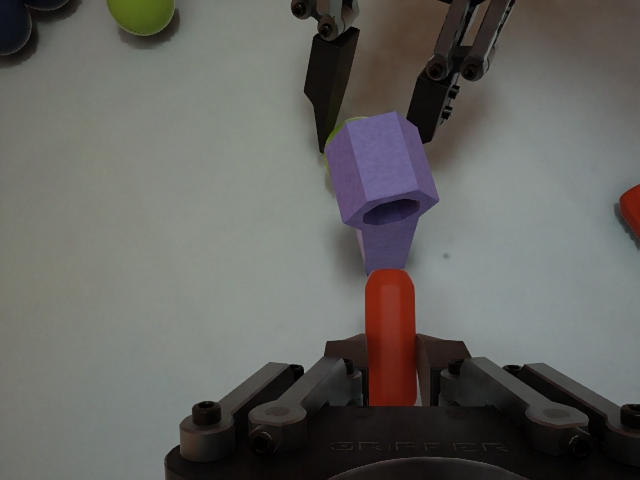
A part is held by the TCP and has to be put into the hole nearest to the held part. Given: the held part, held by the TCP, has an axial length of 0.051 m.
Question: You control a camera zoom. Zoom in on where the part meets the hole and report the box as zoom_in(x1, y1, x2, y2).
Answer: zoom_in(270, 130, 620, 480)
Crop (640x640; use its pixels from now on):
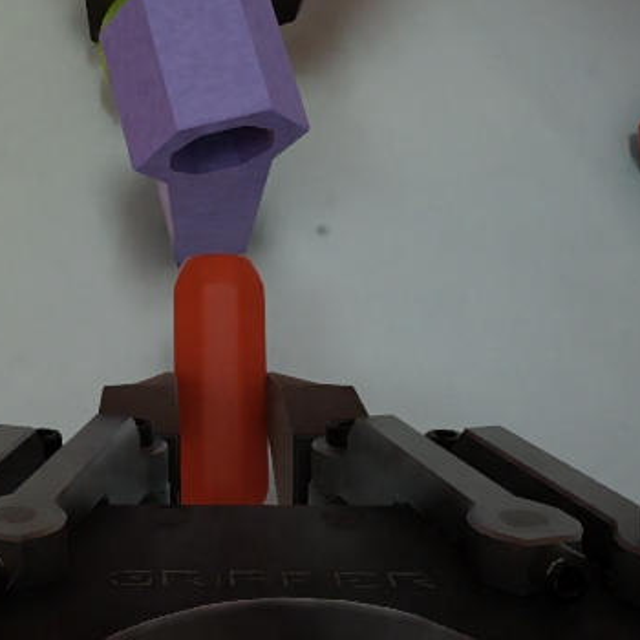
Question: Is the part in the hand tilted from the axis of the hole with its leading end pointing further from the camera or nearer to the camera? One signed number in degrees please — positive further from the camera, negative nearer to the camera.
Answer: -6.7
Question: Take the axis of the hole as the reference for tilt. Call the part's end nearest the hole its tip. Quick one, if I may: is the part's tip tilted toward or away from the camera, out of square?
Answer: Toward
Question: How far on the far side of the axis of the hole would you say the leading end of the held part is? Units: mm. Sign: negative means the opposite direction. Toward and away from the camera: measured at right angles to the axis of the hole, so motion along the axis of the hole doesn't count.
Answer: 13
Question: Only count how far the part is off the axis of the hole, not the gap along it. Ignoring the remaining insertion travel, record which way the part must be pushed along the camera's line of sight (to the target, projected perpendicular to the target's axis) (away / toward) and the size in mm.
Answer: Toward, 13 mm
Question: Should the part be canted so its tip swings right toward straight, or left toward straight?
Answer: Left
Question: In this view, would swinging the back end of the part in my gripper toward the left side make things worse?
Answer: Yes
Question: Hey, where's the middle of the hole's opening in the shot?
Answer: (222, 150)
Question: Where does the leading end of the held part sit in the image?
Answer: (217, 257)
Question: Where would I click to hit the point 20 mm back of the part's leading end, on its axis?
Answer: (219, 359)
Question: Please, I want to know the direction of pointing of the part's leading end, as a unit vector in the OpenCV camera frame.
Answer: [0.01, -0.98, 0.20]
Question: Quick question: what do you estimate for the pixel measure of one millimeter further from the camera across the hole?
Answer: 1.8
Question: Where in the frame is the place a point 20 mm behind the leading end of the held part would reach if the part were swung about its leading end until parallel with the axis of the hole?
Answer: (243, 354)
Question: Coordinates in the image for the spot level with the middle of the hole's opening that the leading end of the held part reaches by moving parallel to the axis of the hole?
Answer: (197, 180)
